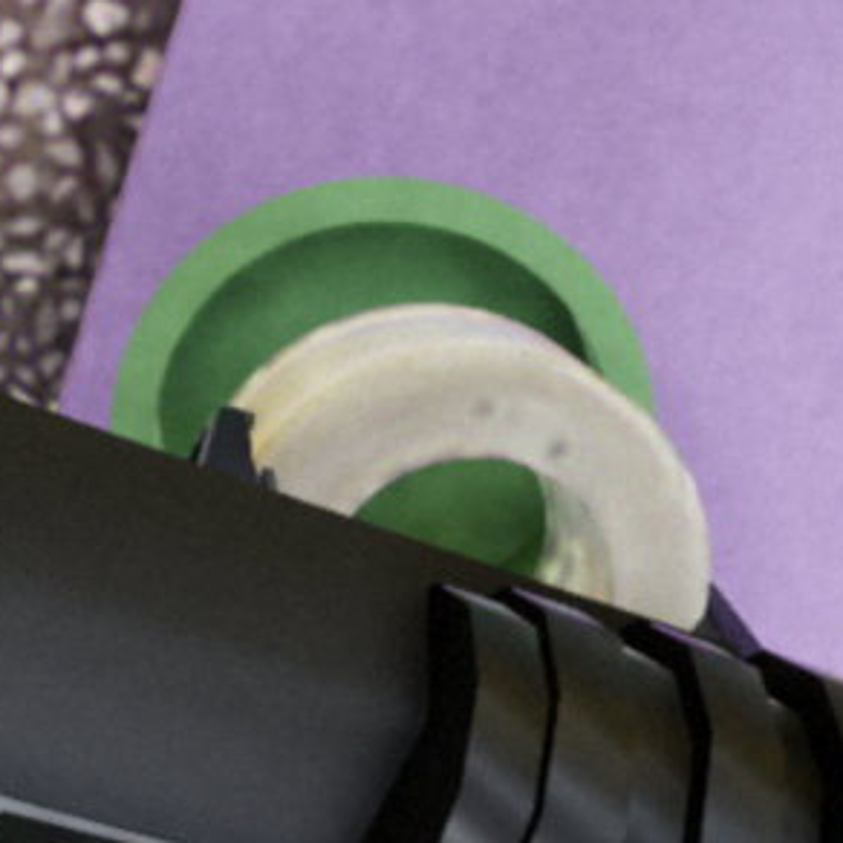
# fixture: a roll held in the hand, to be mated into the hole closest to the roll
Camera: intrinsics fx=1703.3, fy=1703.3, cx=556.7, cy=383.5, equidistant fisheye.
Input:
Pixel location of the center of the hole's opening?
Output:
[385, 445]
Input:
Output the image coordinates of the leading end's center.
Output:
[417, 530]
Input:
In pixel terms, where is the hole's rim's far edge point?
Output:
[435, 645]
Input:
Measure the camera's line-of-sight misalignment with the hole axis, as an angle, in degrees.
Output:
21°
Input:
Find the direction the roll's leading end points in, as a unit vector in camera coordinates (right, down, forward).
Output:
[-0.30, -0.25, 0.92]
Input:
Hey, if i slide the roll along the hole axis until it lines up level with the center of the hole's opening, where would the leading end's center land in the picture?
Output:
[402, 473]
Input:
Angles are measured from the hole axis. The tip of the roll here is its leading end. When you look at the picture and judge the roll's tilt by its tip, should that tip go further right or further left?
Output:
The tip should go further right.
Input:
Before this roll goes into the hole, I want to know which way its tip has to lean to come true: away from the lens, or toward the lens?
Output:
Toward the lens
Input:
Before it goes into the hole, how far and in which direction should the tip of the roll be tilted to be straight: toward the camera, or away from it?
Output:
2° toward the camera
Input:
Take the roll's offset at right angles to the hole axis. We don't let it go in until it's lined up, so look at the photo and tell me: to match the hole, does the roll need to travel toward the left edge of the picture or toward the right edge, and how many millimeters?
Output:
Toward the left edge, 1.0 mm
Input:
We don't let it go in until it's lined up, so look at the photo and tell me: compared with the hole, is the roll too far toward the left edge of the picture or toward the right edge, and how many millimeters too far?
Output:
Toward the right edge, 1.0 mm
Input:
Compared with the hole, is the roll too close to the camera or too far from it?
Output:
Too far
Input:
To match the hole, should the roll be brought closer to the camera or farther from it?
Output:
Closer
